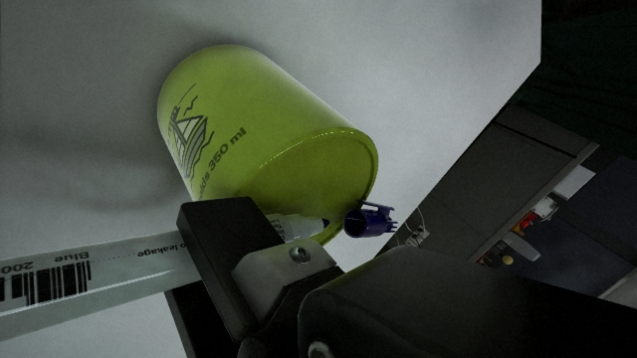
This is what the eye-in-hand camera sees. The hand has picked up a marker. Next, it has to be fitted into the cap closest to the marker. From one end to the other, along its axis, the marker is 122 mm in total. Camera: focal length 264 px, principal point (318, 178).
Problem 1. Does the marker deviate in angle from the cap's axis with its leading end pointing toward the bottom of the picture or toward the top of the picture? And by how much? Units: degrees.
up, 9°

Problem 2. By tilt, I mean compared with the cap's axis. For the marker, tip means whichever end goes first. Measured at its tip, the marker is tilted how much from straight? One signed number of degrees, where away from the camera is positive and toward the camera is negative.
-3°

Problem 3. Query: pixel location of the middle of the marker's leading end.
(328, 222)

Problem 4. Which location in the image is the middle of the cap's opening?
(354, 222)

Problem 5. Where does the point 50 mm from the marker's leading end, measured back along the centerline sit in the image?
(225, 246)

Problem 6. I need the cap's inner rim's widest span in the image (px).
26 px

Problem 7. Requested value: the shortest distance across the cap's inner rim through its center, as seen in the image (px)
22 px

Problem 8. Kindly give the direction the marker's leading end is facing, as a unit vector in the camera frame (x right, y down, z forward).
[0.67, -0.03, 0.74]

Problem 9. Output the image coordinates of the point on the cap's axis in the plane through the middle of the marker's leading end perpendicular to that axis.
(328, 222)

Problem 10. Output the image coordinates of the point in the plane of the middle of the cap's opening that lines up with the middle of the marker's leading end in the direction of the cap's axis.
(355, 222)

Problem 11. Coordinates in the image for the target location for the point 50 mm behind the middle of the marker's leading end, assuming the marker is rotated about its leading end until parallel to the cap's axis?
(231, 219)
